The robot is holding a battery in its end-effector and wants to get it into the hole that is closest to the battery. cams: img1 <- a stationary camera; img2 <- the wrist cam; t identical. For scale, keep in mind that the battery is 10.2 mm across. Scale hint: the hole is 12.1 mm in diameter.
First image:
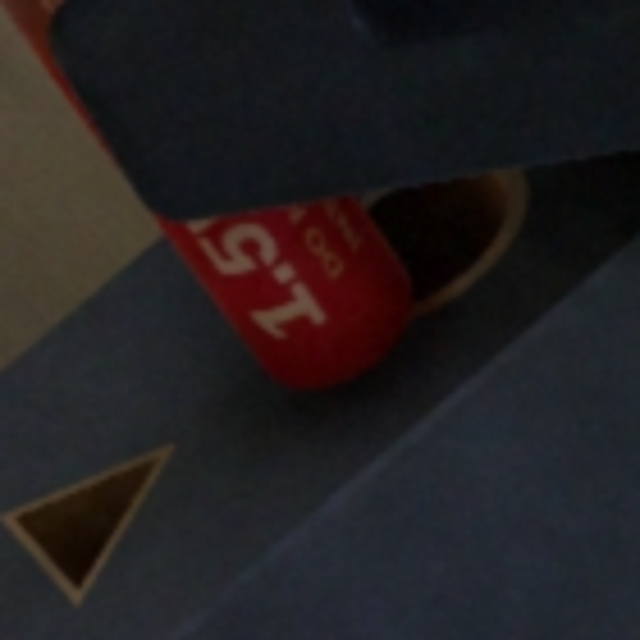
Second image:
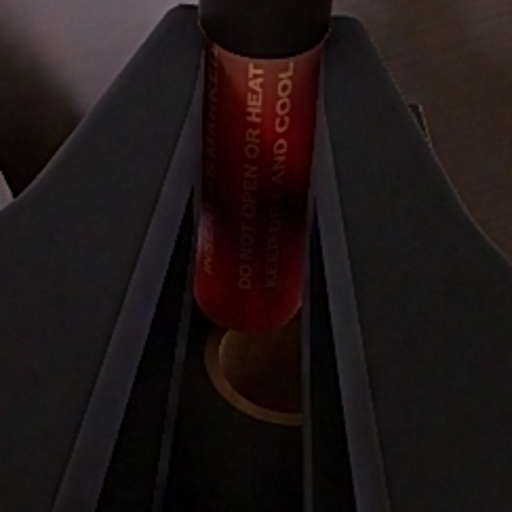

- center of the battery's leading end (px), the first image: (339, 327)
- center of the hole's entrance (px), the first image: (419, 236)
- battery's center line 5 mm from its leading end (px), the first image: (301, 272)
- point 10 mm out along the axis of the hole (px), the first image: (335, 120)
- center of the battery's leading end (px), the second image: (248, 294)
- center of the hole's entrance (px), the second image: (286, 360)
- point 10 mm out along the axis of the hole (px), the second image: (304, 293)
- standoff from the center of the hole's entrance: 1 mm
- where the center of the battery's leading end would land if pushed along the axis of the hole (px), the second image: (247, 298)
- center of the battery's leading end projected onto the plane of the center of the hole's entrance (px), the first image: (345, 334)

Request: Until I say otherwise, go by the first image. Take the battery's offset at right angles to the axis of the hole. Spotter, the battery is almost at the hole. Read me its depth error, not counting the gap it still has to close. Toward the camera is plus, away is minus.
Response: +4 mm

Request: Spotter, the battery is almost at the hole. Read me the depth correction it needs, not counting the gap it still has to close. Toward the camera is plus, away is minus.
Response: -4 mm

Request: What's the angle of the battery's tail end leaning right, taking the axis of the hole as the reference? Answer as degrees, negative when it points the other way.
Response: +1

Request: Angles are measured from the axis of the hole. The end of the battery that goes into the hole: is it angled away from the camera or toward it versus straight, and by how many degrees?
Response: Away from the camera, 6°

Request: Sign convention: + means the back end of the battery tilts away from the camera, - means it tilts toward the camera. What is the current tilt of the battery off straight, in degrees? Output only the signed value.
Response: -6

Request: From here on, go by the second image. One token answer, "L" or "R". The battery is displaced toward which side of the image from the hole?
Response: L

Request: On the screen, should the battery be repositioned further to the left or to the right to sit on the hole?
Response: It should be repositioned further to the right.

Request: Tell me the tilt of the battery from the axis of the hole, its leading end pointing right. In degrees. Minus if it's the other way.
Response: +6

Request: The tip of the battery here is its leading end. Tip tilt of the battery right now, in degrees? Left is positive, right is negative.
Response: -6°
